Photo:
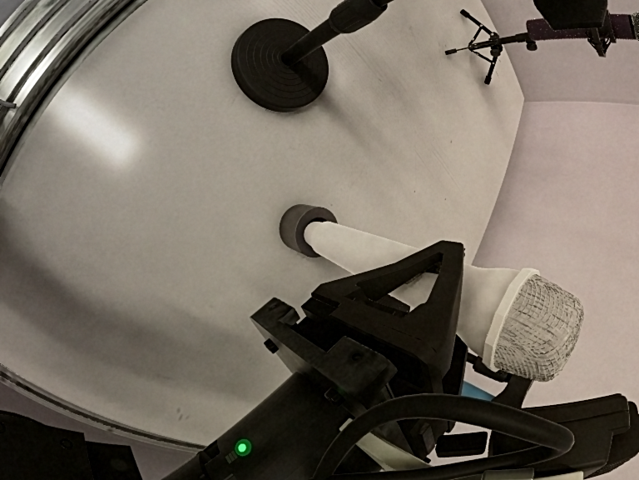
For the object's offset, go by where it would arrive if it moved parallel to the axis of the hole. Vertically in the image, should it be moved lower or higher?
Higher

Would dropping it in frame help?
No

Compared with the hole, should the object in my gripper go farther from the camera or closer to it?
It should go farther from the camera.

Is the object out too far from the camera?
No

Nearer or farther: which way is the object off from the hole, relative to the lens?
Nearer

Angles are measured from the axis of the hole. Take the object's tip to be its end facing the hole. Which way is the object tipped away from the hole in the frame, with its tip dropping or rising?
rising

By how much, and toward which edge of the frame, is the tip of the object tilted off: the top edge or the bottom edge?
3° toward the top edge

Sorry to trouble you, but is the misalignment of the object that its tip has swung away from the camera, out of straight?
Yes

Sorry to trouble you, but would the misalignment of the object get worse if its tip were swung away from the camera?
Yes
